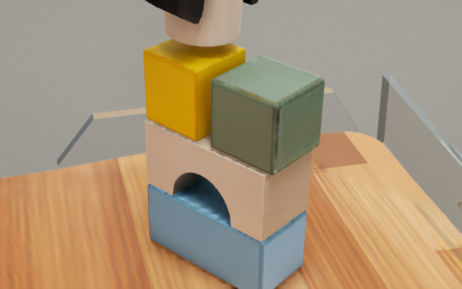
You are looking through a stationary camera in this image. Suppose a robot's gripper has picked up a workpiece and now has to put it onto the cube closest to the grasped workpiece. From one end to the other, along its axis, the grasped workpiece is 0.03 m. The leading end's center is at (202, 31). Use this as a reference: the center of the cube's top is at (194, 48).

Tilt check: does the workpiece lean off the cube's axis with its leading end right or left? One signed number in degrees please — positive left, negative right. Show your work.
Leading end at (202, 31)
10 mm back along its center line: (203, 6)
If it were straight, that would be at (202, 5)
The difference has a component of 1.6 px right
At about 2.7 px/mm, that's 1.6 / 2.7 = 0.6 mm
Its top leans asin(0.6 / 10) = 3° that way, so its leading end points left
Final answer: 3
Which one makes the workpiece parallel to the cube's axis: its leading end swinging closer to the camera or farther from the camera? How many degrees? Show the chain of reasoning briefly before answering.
If it were straight, the workpiece would be seen about 68° from end-on
It's seen about 66° from end-on
Its top leans 68 - 66 = 2° closer to the camera, so its leading end points farther from the camera
Final answer: Closer, 2°
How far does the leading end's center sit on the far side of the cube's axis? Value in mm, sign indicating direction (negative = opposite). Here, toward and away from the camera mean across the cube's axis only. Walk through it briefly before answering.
Leading end at (202, 31), cube at (194, 48)
Gap along the axis ≈ 5.7 mm
Pushed straight on, it lands at (202, 45)
Its miss has a component of 3.2 px farther from the camera
Scale that way ≈ 1.05 px/mm
Offset = 3.2 / 1.05 = 3.0 mm
Final answer: 3.0
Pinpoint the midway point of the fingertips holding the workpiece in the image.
(203, 2)
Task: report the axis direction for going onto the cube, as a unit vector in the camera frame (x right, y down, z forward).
[-0.02, 0.86, 0.50]
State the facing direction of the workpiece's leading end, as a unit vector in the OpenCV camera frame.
[-0.08, 0.85, 0.52]
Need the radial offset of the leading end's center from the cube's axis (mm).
4.2 mm
